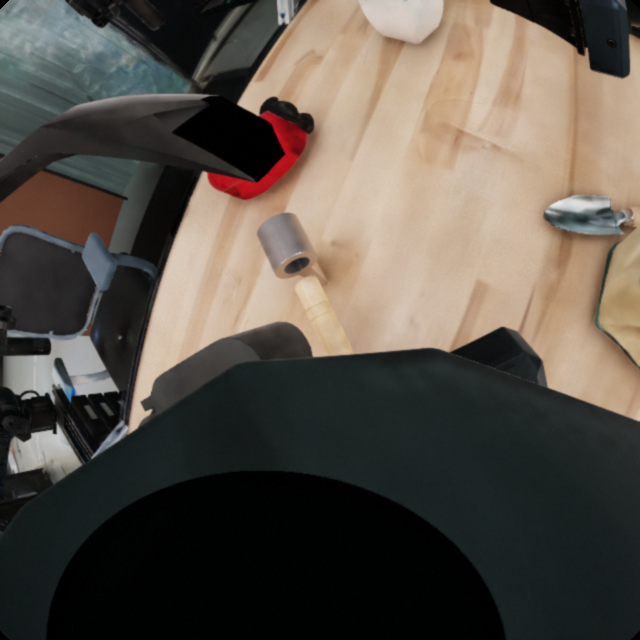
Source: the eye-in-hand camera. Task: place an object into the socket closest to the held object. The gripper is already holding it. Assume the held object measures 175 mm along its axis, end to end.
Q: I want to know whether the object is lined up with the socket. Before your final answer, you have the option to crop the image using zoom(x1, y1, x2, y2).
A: zoom(230, 240, 370, 380)
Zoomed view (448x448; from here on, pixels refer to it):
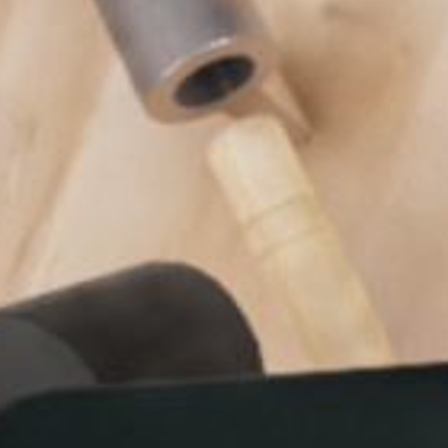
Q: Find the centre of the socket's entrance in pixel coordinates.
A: [214, 82]
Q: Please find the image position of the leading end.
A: [236, 124]
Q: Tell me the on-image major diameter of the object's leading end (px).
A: 70
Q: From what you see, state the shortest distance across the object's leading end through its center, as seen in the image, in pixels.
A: 13
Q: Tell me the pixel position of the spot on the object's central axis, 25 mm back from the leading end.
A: [289, 231]
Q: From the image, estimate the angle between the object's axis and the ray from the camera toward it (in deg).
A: 80
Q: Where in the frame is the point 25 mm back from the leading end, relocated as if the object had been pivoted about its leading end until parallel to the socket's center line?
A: [288, 228]
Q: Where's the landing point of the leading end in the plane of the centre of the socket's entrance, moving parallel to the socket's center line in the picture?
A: [225, 104]
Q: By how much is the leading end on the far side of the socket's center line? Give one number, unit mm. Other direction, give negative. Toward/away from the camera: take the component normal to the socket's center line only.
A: 13
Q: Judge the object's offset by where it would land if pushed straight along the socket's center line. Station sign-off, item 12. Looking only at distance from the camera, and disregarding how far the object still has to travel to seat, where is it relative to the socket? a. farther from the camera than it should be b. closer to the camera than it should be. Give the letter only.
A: a
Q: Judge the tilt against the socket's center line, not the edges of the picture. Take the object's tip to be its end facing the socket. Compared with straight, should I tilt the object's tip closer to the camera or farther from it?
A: Farther from the camera.
